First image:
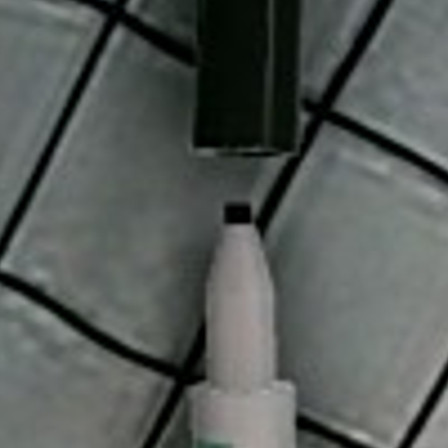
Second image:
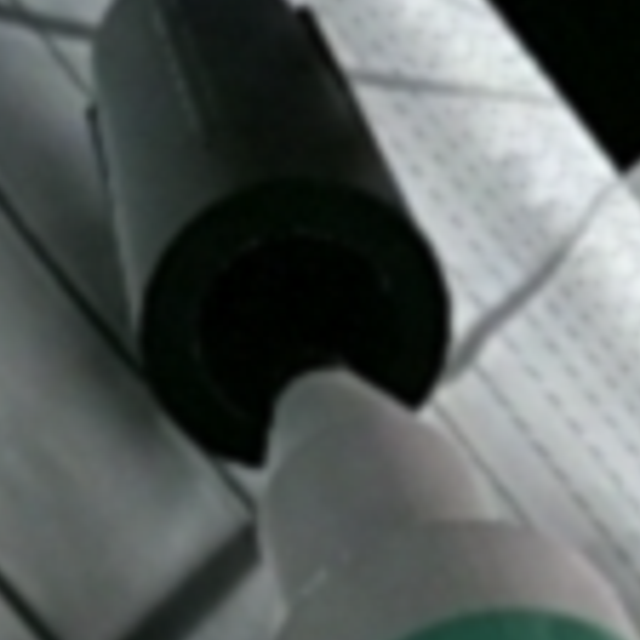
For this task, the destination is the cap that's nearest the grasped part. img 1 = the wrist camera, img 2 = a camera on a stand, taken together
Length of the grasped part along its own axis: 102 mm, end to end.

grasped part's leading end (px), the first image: (238, 203)
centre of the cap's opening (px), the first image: (245, 153)
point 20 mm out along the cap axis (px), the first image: (240, 287)
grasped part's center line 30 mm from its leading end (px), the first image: (242, 404)
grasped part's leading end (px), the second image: (310, 385)
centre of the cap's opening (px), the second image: (298, 332)
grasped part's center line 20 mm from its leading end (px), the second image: (404, 593)
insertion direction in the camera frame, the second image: [-0.22, -0.53, 0.82]
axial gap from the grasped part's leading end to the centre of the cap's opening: 7.6 mm
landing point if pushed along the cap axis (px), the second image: (288, 322)
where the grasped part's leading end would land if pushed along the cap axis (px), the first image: (240, 153)

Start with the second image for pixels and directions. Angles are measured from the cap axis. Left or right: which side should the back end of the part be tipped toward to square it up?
Left

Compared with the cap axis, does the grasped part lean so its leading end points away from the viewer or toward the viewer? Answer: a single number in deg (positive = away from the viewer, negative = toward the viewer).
-2.6
